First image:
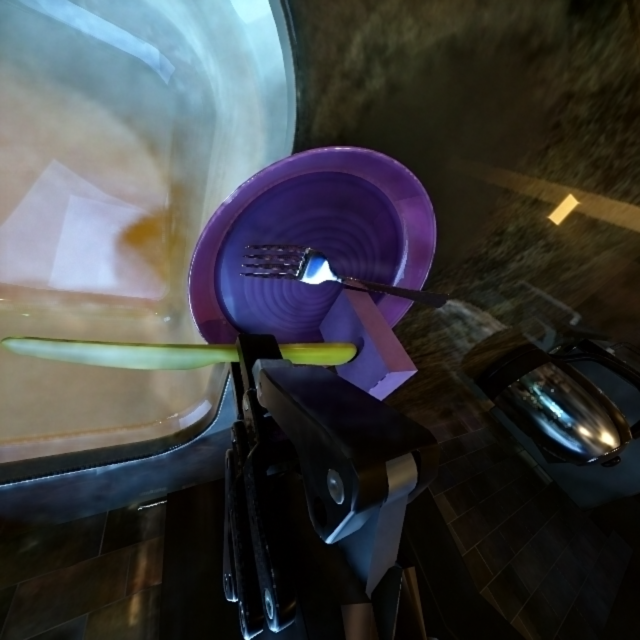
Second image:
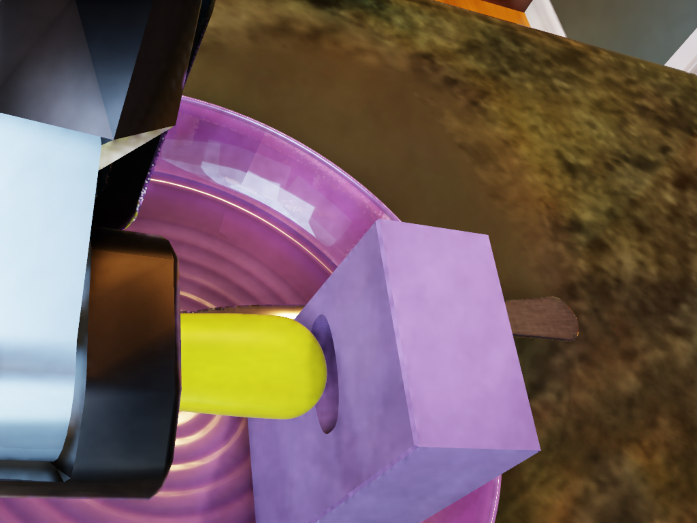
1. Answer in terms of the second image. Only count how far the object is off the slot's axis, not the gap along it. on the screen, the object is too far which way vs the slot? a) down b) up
b
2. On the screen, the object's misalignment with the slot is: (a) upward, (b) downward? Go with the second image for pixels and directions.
(a) upward
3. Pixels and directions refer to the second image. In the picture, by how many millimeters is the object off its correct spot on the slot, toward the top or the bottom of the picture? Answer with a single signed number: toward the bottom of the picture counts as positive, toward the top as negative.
-1 mm
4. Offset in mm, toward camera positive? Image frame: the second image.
4 mm
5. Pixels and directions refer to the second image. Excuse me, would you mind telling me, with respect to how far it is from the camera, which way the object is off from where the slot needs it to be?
Too near the camera
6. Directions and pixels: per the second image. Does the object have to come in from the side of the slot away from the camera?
No
